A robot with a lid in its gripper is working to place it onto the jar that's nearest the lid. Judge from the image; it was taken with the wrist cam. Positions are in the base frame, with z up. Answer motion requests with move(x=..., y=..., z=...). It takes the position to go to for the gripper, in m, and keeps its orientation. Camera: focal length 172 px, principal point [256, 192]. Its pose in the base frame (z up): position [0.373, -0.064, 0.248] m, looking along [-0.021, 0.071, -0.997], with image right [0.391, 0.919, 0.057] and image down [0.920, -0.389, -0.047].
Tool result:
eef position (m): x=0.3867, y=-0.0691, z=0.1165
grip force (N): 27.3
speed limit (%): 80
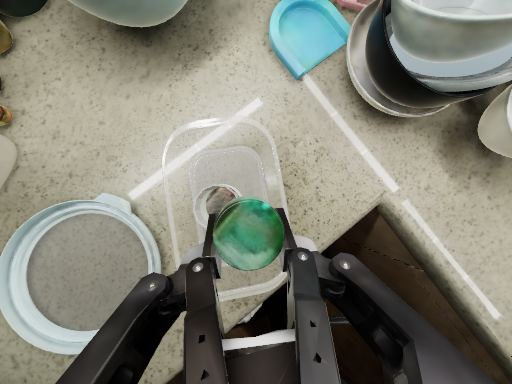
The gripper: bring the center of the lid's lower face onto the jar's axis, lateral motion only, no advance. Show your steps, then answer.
Now at x=0.3867, y=-0.0691, z=0.1165
Move by x=-0.0205, y=-0.0171, z=0.0000
x: 0.3867 - 0.0205 = 0.3662
y: -0.0691 - 0.0171 = -0.0862
z: 0.1165 + 0.0000 = 0.1165
Final answer: move(x=0.3662, y=-0.0862, z=0.1165)
